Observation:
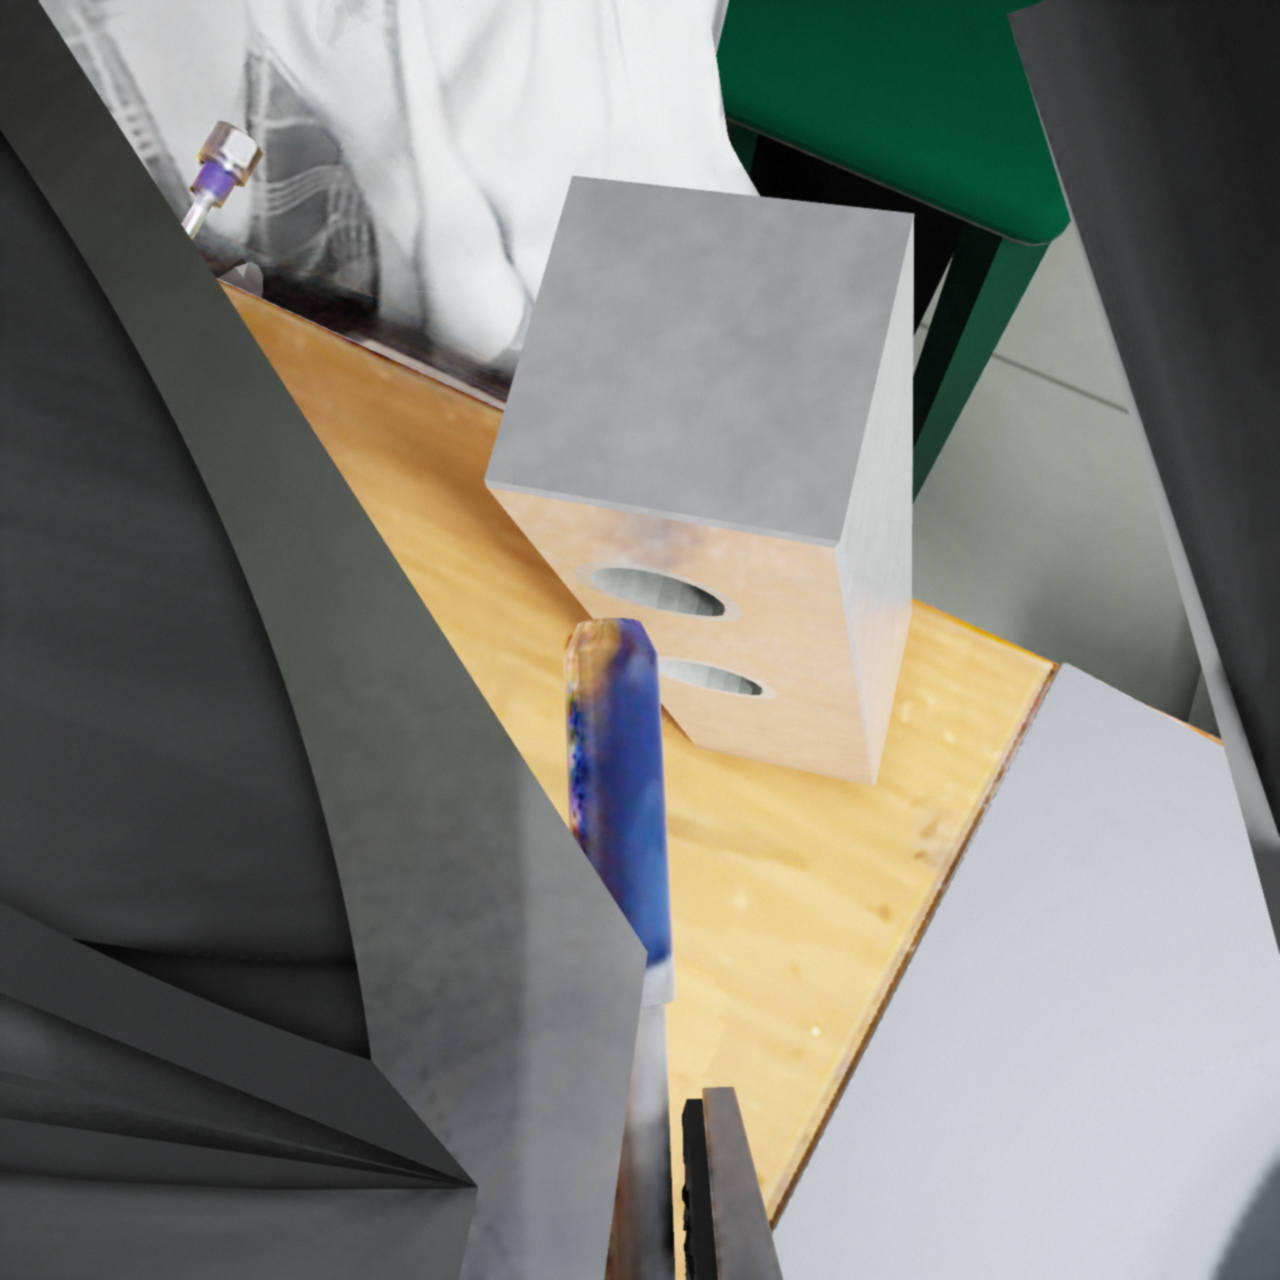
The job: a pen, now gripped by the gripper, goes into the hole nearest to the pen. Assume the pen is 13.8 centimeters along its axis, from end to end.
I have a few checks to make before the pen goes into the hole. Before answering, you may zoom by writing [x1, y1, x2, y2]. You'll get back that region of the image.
[350, 480, 900, 1030]
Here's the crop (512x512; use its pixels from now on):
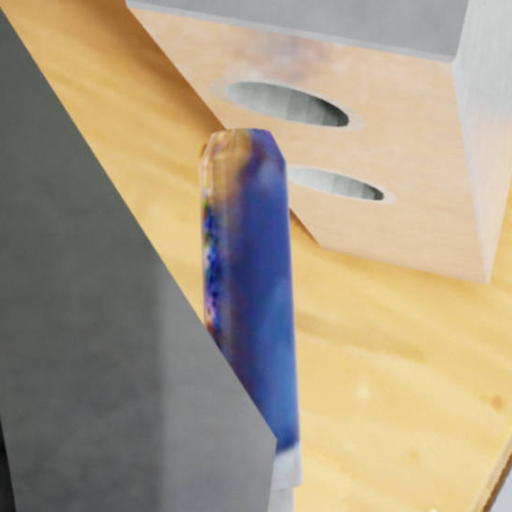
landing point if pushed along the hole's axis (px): (251, 97)
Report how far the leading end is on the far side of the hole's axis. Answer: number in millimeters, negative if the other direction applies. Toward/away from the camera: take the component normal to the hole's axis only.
0
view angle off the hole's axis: 76°
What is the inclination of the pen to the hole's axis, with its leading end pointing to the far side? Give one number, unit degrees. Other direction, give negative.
-5
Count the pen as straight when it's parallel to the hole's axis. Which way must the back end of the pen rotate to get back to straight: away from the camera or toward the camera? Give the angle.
Toward the camera, 5°
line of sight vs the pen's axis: 82°
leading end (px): (241, 132)
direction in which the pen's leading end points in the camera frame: [-0.04, -0.99, 0.12]
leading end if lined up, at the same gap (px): (278, 141)
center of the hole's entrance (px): (287, 105)
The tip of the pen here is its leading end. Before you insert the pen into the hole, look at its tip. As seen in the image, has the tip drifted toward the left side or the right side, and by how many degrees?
The left side, 16 degrees
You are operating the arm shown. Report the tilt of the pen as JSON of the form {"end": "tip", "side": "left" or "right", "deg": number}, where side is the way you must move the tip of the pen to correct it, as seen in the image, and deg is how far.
{"end": "tip", "side": "right", "deg": 16}
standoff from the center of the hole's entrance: 5 mm
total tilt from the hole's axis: 17°
